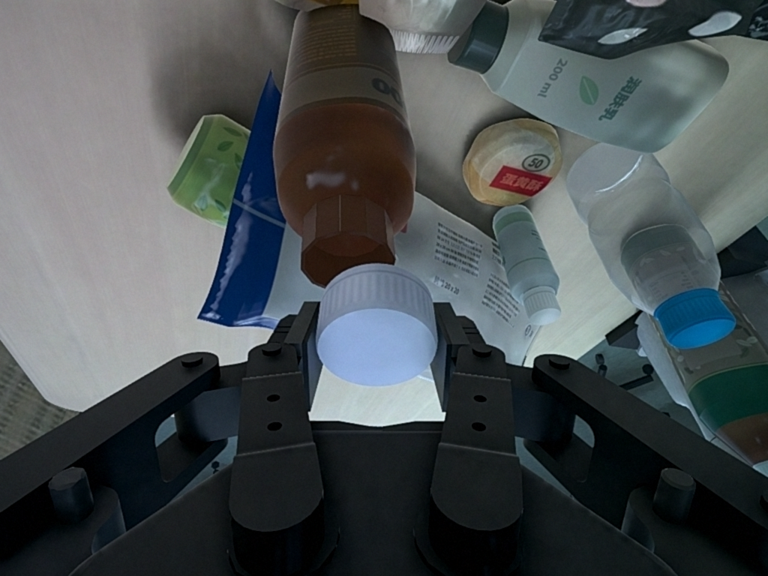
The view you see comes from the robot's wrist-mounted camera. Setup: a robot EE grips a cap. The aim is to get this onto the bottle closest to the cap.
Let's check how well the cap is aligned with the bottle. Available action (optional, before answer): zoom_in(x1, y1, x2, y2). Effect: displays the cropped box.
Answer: zoom_in(260, 170, 520, 430)
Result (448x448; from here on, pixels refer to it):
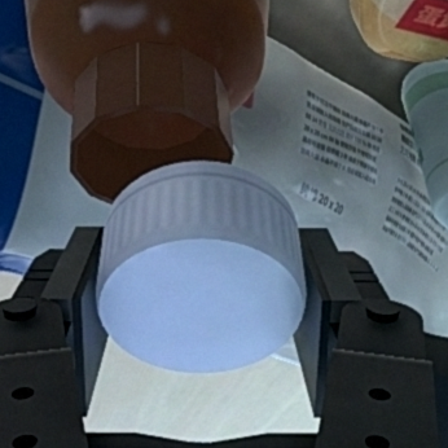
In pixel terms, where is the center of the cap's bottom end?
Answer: (201, 232)
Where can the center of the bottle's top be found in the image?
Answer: (151, 162)
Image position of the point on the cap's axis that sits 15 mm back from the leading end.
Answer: (201, 288)
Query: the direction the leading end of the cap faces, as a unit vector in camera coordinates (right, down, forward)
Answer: [-0.01, -0.66, 0.75]
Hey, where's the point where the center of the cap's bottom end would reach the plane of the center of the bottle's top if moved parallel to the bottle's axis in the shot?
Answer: (198, 189)
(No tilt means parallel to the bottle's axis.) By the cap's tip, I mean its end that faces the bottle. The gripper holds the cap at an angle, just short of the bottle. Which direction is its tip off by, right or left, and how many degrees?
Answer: Right, 3 degrees
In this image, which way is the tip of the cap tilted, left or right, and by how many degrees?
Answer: Right, 3 degrees
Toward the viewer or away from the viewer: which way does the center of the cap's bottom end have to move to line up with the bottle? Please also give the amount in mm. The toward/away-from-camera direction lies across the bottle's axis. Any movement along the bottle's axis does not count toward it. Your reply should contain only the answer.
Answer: Toward, 9.1 mm
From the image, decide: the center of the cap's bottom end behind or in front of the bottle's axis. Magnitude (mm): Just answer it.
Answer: Behind, 9.1 mm
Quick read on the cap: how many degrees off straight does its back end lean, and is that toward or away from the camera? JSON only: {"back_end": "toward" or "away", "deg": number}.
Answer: {"back_end": "toward", "deg": 11}
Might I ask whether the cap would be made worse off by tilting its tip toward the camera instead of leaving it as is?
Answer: No
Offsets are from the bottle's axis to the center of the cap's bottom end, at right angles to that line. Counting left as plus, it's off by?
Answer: -9.4 mm
